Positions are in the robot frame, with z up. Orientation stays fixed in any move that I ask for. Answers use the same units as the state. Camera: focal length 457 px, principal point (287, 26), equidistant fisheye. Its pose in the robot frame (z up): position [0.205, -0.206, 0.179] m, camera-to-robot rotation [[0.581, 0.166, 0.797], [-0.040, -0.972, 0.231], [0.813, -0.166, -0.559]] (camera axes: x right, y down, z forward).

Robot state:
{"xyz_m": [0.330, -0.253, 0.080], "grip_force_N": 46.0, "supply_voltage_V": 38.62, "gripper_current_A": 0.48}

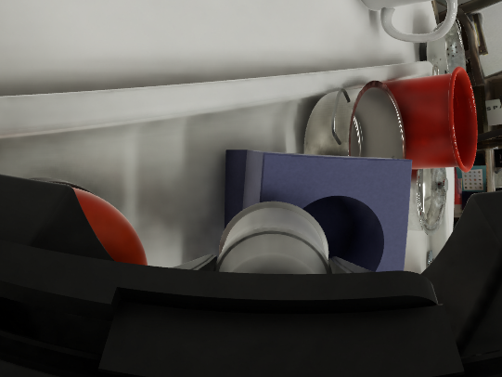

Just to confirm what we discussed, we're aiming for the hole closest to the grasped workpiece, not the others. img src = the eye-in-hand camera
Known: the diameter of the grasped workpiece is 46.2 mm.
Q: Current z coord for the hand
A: 0.080
